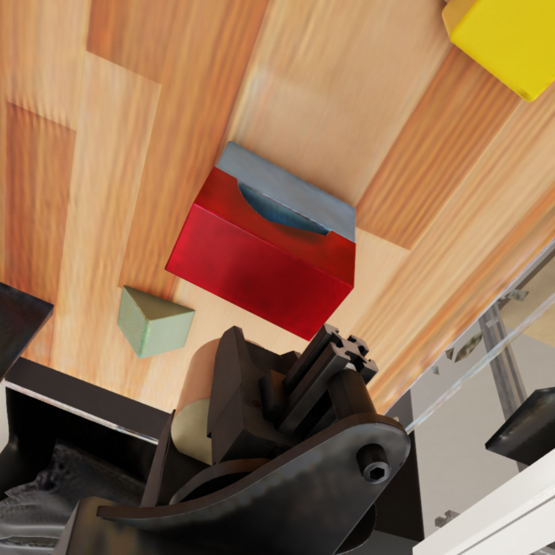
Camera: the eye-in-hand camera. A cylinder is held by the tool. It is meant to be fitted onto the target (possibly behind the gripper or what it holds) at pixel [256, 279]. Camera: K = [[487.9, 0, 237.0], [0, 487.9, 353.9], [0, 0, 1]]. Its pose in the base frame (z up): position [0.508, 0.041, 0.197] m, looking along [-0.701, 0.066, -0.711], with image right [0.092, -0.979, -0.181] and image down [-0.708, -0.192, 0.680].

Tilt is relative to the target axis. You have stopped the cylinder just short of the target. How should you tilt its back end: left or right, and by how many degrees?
Left, 3°
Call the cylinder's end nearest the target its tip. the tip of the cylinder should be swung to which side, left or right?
right
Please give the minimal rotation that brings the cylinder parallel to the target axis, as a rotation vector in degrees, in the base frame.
[-4, -9, 0]
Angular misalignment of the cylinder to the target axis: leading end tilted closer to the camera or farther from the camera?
farther
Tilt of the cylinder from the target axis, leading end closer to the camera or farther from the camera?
farther
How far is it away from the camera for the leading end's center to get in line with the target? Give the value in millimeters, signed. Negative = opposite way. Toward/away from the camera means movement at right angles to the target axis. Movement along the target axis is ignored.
-16.0
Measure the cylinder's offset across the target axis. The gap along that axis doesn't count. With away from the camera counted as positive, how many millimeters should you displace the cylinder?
-16.0 mm
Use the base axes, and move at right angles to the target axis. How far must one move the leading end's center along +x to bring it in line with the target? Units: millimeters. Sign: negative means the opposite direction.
16.0
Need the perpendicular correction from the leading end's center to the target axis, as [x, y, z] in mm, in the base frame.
[16.0, -0.6, 0.0]
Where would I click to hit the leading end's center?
x=233, y=373
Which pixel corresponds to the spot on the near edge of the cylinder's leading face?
x=243, y=337
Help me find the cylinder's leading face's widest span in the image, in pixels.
91 px
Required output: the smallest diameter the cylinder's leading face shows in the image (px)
71 px
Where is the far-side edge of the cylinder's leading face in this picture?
x=225, y=406
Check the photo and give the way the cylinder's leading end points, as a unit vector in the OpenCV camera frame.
[0.10, -0.58, 0.81]
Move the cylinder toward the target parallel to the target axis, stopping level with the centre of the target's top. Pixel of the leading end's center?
x=249, y=314
